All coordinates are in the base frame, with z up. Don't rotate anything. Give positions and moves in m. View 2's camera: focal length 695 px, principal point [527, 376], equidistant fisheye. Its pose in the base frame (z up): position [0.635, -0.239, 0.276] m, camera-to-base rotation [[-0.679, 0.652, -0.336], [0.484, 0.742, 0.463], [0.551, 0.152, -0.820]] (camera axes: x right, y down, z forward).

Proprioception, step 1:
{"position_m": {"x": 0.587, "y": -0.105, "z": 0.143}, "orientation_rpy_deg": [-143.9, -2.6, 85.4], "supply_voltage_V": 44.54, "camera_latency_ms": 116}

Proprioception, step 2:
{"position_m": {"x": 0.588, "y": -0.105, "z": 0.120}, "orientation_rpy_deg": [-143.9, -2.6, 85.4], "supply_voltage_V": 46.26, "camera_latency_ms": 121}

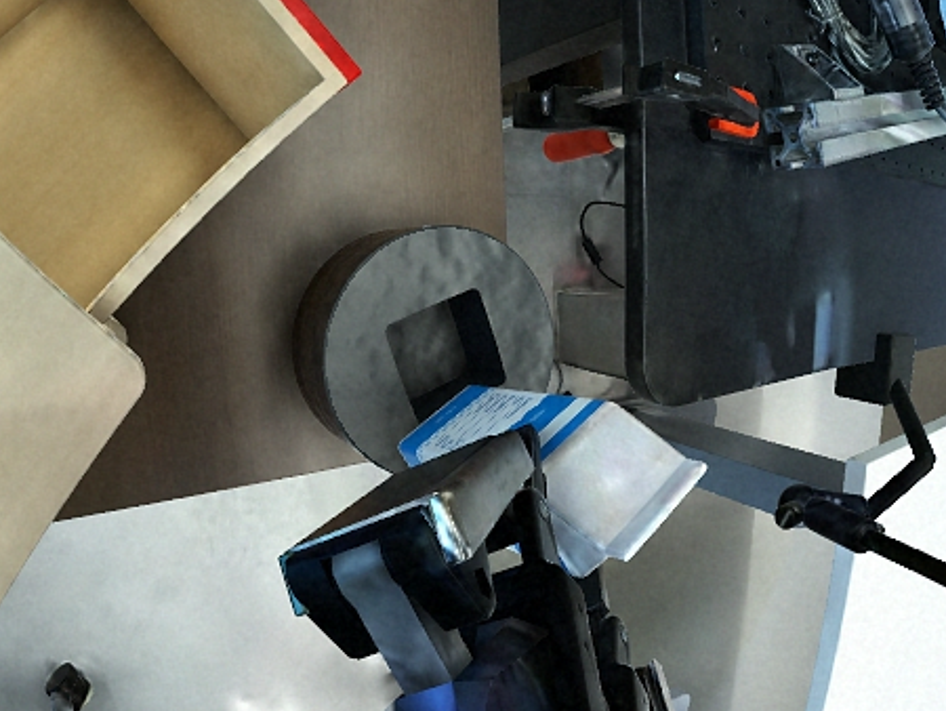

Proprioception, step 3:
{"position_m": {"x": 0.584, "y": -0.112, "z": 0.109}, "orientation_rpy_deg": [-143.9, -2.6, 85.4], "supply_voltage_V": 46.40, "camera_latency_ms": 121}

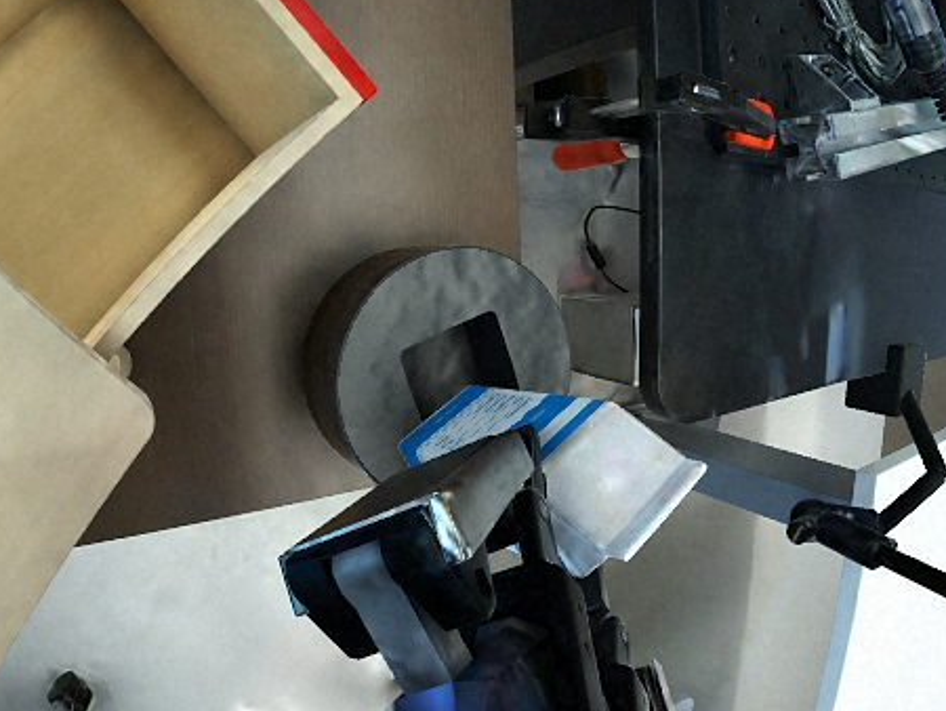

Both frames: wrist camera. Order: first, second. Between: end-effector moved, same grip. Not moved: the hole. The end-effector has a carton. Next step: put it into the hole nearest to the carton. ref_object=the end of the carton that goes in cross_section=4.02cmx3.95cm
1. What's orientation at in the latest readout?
[-143.9, -2.6, 85.4]
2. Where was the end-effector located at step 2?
{"x": 0.588, "y": -0.105, "z": 0.120}
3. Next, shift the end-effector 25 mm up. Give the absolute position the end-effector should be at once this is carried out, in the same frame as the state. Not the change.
{"x": 0.584, "y": -0.112, "z": 0.134}
